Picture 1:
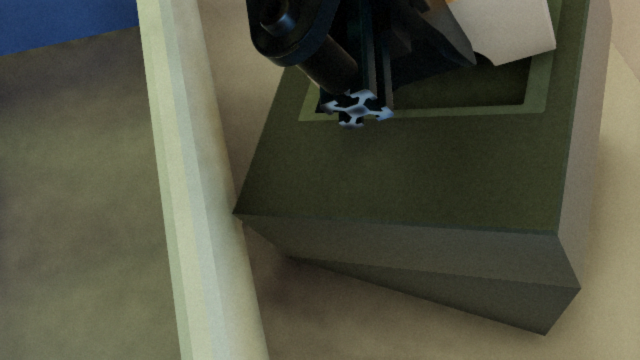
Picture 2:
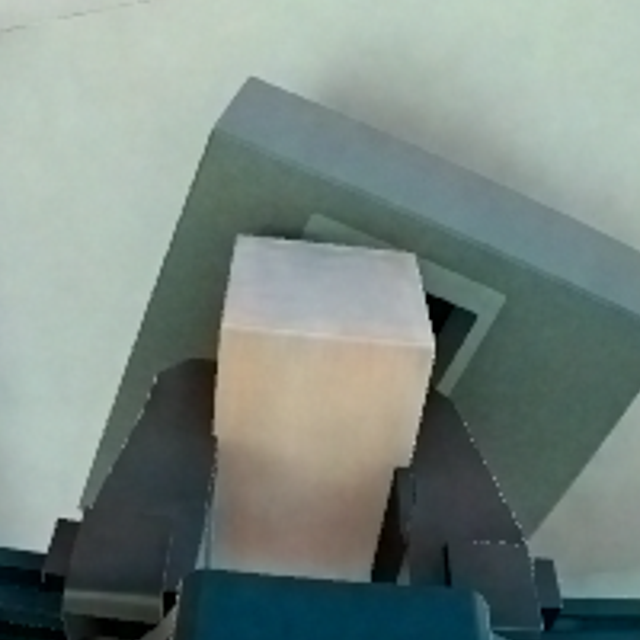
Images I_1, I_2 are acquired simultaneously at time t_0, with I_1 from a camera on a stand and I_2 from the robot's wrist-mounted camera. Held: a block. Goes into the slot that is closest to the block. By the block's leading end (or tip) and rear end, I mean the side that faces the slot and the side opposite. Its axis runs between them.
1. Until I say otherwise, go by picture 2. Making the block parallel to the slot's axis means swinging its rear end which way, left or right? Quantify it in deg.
7° left

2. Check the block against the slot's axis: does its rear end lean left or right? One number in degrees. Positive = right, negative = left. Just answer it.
+7

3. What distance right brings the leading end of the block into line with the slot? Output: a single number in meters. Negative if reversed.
+0.005

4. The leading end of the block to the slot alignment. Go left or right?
Right

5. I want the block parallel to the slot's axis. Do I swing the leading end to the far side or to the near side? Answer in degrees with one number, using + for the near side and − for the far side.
+1

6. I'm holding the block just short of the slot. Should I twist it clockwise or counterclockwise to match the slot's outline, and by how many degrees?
Clockwise, 16 degrees.

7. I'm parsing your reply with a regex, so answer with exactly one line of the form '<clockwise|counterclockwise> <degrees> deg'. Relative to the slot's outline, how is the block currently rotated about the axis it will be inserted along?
counterclockwise 16 deg

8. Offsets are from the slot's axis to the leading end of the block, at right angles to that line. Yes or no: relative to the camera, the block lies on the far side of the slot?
No

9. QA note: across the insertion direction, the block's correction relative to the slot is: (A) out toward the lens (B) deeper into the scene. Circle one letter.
B

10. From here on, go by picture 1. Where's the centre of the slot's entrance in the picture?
(420,64)

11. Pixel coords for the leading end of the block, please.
(435,39)

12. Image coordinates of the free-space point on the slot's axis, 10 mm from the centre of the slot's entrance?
(407,41)

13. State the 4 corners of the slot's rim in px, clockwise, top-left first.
(340,33), (540,8), (523,104), (314,113)

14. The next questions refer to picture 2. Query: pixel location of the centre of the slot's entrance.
(327,414)

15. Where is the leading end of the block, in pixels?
(305,396)

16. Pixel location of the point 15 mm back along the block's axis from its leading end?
(305,448)

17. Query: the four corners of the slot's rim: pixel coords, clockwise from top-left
(315,244), (479,314), (336,549), (199,496)

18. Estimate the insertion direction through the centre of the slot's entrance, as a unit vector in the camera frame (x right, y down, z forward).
[0.16, -0.49, 0.86]

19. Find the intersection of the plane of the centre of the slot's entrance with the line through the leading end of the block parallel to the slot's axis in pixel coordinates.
(308,385)

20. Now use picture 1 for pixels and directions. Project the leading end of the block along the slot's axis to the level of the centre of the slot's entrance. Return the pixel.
(439,46)
